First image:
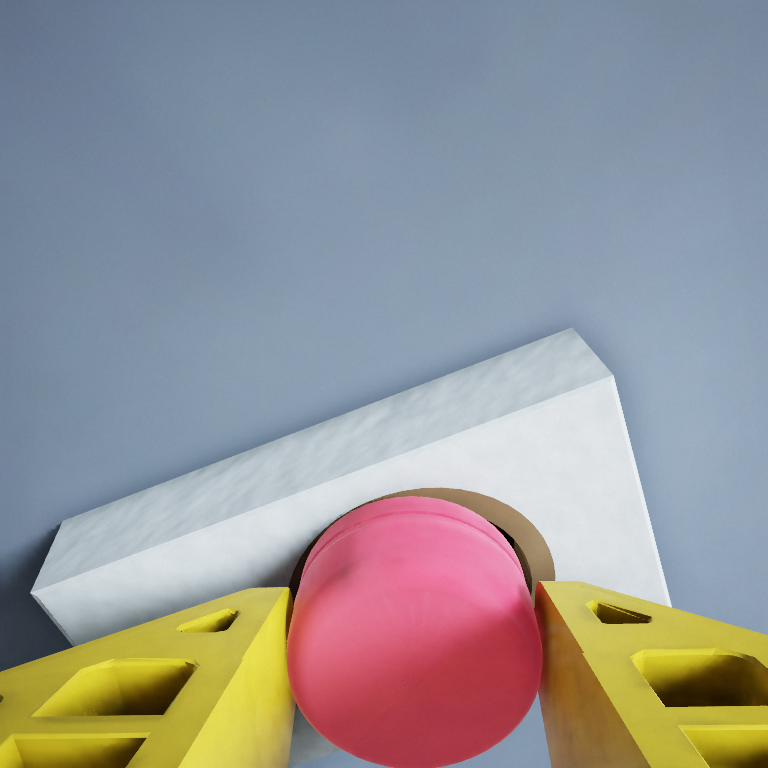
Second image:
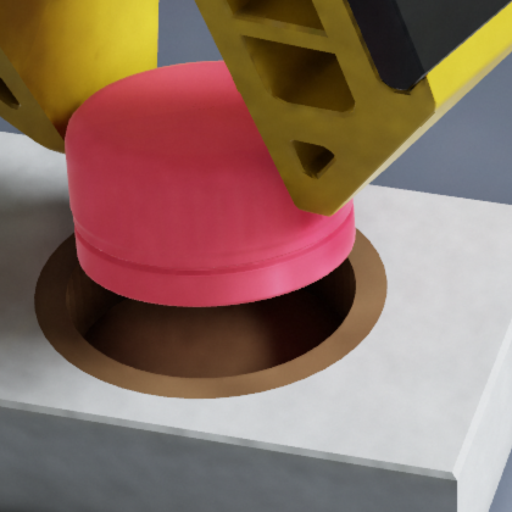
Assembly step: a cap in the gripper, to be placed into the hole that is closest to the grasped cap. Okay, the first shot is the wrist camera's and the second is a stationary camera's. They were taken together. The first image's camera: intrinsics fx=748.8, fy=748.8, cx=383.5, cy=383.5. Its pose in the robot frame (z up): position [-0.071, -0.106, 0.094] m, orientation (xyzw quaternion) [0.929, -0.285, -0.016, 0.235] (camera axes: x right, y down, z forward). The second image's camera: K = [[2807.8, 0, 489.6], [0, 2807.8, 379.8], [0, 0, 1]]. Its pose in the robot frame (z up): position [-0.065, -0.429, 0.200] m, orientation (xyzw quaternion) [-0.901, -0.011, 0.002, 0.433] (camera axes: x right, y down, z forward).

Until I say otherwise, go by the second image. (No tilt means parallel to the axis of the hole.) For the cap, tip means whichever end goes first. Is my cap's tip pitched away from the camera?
No.
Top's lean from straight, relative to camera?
10° away from the camera.
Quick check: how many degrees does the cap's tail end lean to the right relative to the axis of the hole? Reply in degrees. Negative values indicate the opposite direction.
-1
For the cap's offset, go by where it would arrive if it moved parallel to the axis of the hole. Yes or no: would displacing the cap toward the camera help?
Yes
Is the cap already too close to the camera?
No
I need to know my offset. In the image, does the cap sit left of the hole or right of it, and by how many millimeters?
Right of it, 1.0 mm
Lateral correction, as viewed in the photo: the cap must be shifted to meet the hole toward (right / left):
Left
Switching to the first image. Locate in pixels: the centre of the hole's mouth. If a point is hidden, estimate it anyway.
(423, 600)
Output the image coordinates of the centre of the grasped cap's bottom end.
(412, 594)
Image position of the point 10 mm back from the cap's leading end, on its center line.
(413, 641)
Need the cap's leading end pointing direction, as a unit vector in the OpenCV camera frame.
[0.02, -0.34, 0.94]
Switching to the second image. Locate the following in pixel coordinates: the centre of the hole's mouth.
(211, 288)
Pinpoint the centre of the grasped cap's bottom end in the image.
(217, 245)
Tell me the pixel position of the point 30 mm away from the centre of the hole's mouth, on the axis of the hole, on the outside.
(195, 59)
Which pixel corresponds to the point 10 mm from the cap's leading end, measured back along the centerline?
(210, 163)
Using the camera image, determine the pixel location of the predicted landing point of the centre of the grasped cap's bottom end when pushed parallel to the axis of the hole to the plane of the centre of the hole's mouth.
(218, 265)
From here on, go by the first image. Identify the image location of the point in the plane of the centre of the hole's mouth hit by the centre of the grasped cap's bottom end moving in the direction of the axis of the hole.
(409, 580)
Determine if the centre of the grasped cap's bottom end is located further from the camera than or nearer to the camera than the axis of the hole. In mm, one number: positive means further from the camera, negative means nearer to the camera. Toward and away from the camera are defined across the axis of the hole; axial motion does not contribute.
-4.1
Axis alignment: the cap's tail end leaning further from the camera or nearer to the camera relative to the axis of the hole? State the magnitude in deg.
8° nearer
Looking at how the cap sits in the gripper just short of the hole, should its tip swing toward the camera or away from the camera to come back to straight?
Its tip should swing 8° toward the camera.
